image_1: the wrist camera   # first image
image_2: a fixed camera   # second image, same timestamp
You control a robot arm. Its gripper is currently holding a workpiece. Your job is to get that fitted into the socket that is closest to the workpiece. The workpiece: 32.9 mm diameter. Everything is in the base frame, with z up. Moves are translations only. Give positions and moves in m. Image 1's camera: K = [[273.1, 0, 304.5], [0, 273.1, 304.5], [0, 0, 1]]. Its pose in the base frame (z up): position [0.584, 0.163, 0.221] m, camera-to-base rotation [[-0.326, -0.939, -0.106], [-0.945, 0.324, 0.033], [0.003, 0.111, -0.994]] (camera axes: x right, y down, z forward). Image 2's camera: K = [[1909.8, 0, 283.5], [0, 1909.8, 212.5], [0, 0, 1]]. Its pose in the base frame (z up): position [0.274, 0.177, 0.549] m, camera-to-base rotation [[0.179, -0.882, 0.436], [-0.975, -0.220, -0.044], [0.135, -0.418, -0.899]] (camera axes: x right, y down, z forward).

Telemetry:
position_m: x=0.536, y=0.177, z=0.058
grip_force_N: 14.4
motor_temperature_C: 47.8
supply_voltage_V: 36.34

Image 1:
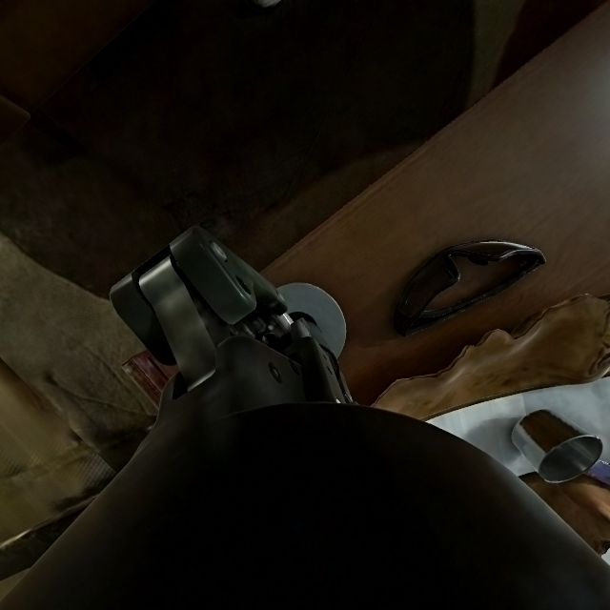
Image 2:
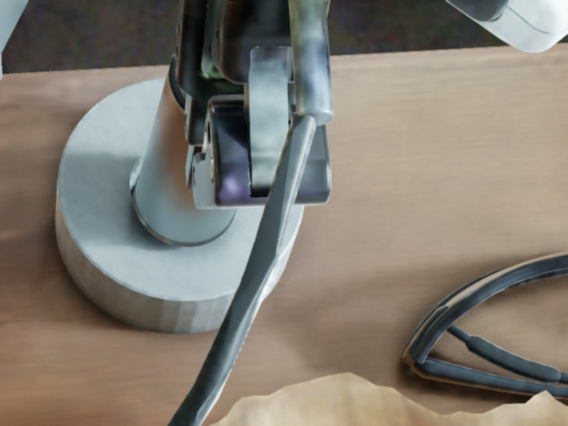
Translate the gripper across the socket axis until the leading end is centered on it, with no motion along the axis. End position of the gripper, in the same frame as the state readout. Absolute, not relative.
x=0.543, y=0.179, z=0.058
